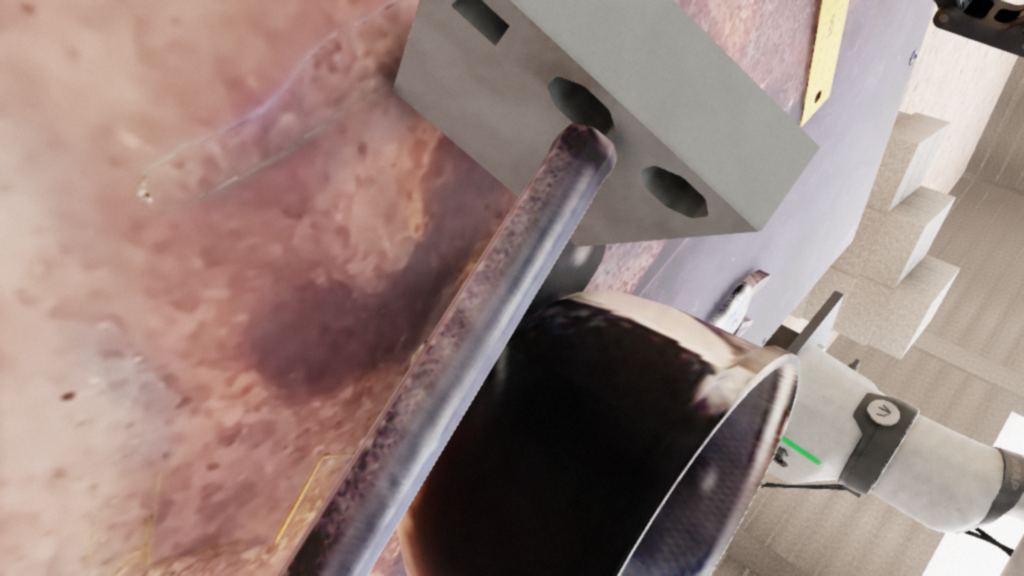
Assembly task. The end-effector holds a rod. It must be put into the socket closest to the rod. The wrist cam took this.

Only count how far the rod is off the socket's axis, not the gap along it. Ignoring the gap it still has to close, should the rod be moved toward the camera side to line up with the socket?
Yes

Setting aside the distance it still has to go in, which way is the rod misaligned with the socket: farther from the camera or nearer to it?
Farther

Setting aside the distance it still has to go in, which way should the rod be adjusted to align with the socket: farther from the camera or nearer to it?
Nearer

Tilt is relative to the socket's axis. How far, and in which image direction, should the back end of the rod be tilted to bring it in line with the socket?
4.7° to the left

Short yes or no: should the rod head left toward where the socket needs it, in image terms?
Yes

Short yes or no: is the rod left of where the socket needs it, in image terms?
No

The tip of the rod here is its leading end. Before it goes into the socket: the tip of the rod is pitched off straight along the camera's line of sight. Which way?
Away from the lens

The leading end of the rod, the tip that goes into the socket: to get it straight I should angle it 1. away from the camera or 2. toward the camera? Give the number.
2
